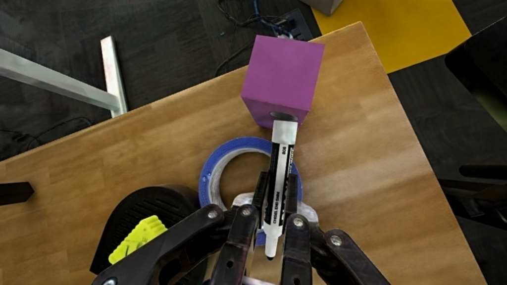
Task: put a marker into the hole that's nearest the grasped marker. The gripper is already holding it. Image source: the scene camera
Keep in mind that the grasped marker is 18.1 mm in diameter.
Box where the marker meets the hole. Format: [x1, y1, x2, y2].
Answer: [210, 100, 330, 220]
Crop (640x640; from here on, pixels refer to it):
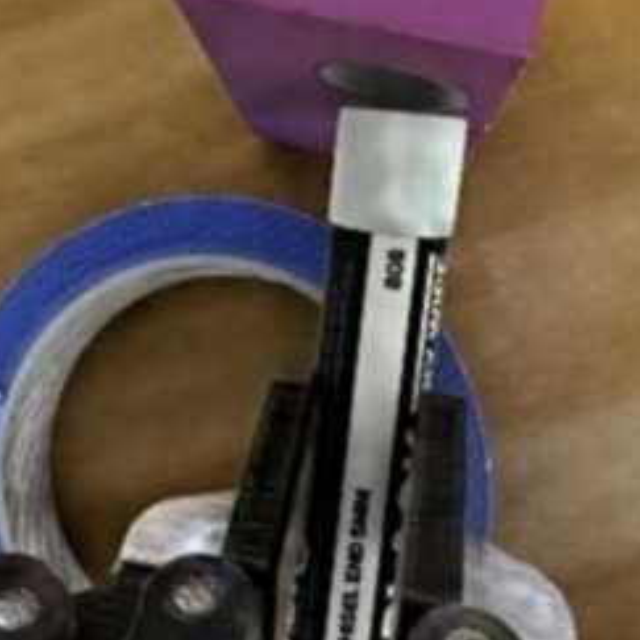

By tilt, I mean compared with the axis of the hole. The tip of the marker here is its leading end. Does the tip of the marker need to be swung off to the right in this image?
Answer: Yes.

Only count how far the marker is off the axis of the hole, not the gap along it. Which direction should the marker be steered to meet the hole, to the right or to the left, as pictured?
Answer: It should be steered to the left.

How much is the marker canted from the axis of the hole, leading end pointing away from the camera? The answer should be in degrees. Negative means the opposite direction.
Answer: -11.8

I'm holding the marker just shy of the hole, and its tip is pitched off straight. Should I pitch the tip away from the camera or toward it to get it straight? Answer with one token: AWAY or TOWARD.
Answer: AWAY

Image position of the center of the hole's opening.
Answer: (388, 87)

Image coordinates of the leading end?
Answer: (403, 113)

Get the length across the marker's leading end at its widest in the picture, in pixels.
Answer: 128 px

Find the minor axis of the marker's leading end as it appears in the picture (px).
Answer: 2 px

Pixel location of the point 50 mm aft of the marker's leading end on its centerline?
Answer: (364, 446)

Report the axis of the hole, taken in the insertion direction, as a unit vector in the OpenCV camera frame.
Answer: [0.24, -0.97, 0.07]

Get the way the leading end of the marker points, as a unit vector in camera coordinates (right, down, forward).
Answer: [0.10, -0.99, -0.12]

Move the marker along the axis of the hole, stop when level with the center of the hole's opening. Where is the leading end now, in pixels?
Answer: (407, 94)

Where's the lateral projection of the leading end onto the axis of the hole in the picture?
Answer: (384, 106)
